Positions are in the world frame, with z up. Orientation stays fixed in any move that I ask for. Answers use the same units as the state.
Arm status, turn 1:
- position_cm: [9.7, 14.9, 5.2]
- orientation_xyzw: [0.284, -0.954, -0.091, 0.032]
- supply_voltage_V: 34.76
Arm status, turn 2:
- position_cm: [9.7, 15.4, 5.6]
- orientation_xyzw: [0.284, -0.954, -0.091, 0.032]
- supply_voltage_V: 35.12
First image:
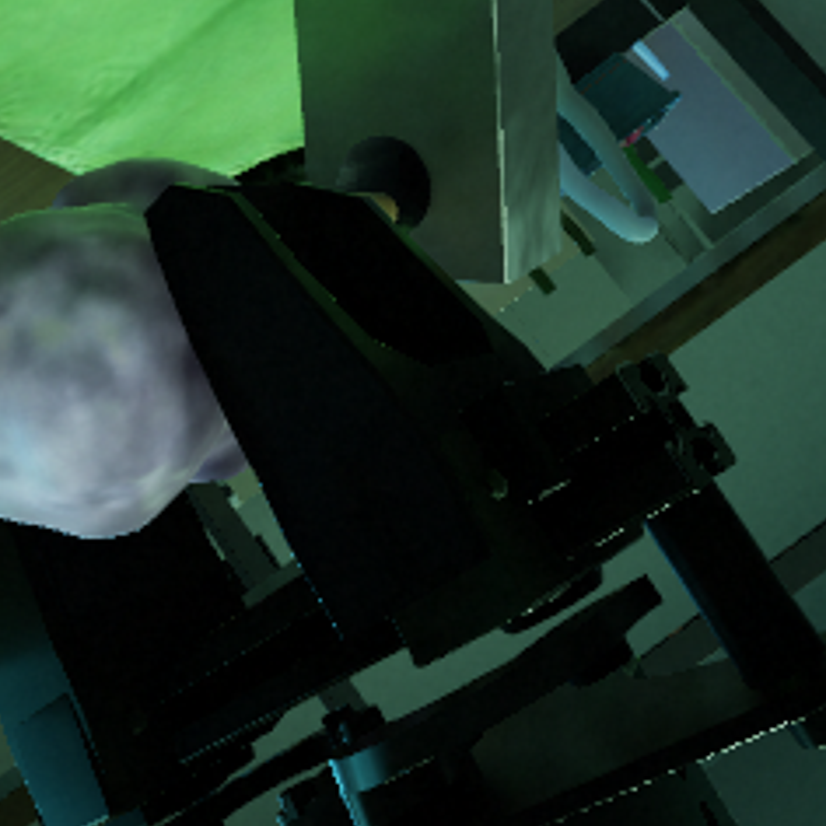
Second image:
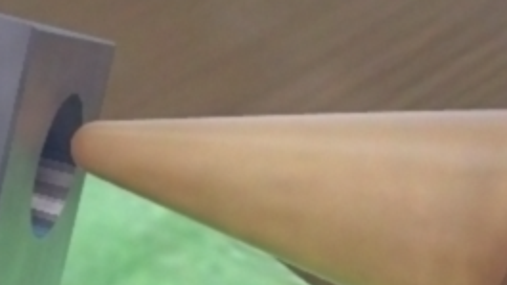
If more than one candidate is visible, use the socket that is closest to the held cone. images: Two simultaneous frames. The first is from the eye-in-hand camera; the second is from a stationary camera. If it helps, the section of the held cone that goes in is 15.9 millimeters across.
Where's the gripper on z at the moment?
5.6
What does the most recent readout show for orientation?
[0.284, -0.954, -0.091, 0.032]
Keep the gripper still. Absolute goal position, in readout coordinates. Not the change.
[9.7, 15.4, 5.6]
